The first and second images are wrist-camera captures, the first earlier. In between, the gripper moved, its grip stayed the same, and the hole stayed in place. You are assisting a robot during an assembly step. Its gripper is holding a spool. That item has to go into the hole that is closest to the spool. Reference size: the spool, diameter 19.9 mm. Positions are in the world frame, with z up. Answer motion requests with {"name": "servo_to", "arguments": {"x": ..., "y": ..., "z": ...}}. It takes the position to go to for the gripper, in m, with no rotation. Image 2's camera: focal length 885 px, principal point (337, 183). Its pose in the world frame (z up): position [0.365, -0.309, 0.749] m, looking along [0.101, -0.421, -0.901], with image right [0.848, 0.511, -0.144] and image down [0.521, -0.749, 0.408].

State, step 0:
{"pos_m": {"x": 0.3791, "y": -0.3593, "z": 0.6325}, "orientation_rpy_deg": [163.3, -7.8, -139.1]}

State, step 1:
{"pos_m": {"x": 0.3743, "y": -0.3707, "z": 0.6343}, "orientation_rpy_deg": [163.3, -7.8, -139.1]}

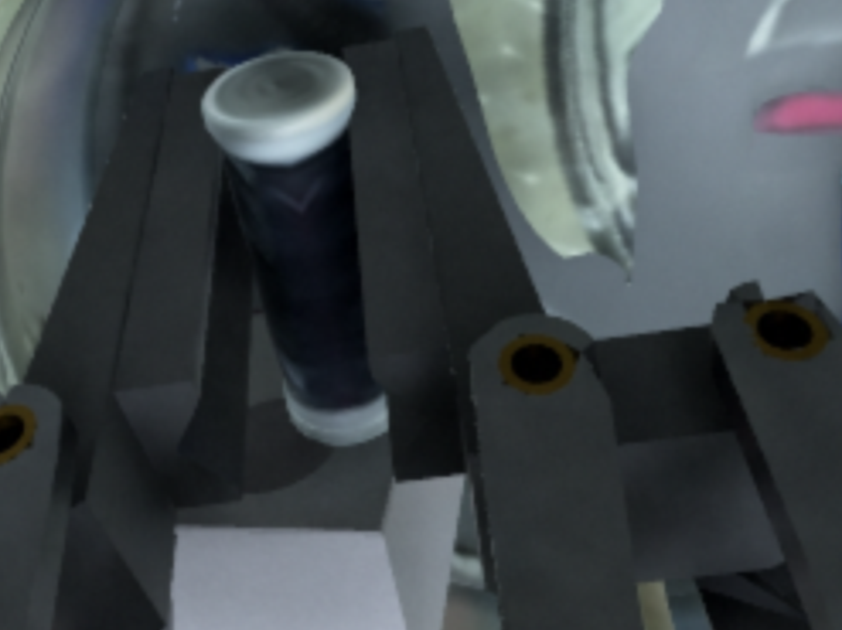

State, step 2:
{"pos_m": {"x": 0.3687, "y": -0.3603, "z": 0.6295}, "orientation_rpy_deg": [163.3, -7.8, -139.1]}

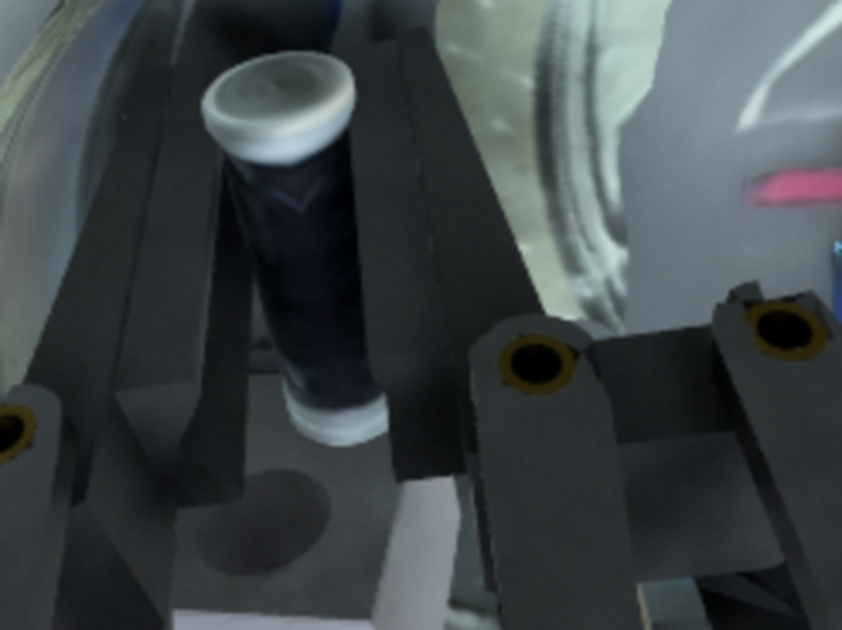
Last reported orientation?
[163.3, -7.8, -139.1]

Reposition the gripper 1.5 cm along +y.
{"name": "servo_to", "arguments": {"x": 0.3687, "y": -0.3453, "z": 0.6295}}

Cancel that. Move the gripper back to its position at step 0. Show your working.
Now at {"x": 0.3687, "y": -0.3603, "z": 0.6295}
Move by {"x": 0.0104, "y": 0.0010, "z": 0.0030}
x: 0.3687 + 0.0104 = 0.3791
y: -0.3603 + 0.0010 = -0.3593
z: 0.6295 + 0.0030 = 0.6325
Final answer: {"name": "servo_to", "arguments": {"x": 0.3791, "y": -0.3593, "z": 0.6325}}
